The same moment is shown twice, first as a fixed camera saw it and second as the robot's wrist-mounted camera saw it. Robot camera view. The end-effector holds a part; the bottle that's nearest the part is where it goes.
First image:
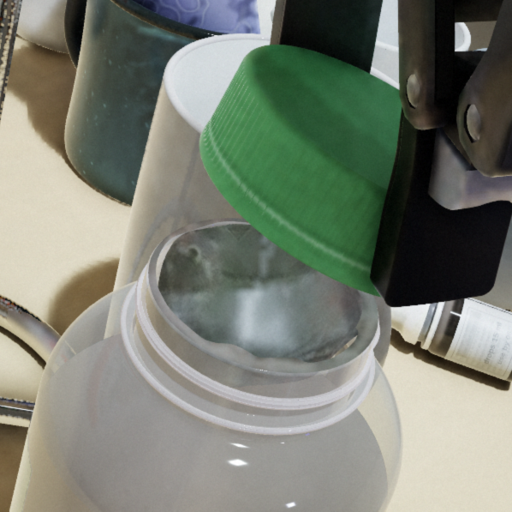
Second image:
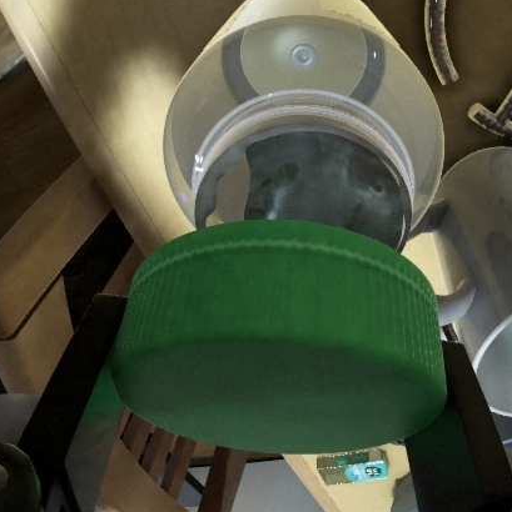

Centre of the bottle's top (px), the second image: [303, 224]
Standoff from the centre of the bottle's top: 23.3 mm
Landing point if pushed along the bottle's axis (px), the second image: [286, 248]
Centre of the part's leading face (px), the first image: [332, 205]
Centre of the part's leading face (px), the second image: [282, 321]
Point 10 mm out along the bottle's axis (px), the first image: [278, 250]
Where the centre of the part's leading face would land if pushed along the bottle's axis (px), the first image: [301, 296]
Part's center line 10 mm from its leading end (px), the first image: [357, 164]
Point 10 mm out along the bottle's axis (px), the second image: [302, 251]
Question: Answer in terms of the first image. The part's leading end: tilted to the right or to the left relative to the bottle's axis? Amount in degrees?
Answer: 12° left
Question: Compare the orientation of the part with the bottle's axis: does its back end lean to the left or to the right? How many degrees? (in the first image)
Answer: 12° right
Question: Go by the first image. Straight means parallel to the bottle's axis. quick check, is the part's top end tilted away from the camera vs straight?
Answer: yes
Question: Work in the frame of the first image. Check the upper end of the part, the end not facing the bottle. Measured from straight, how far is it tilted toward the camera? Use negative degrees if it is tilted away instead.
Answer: -8°
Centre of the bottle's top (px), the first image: [265, 289]
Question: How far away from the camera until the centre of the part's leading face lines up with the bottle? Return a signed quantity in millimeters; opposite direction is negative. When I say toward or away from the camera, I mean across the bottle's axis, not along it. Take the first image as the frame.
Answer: -1.5
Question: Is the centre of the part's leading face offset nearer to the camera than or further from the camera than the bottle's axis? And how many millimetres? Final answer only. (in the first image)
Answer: 1.5 mm further
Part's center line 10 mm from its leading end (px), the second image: [279, 368]
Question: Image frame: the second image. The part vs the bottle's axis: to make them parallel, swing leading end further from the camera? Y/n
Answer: Yes
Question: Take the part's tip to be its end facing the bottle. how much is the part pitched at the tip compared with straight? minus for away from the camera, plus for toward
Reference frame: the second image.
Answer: +14°
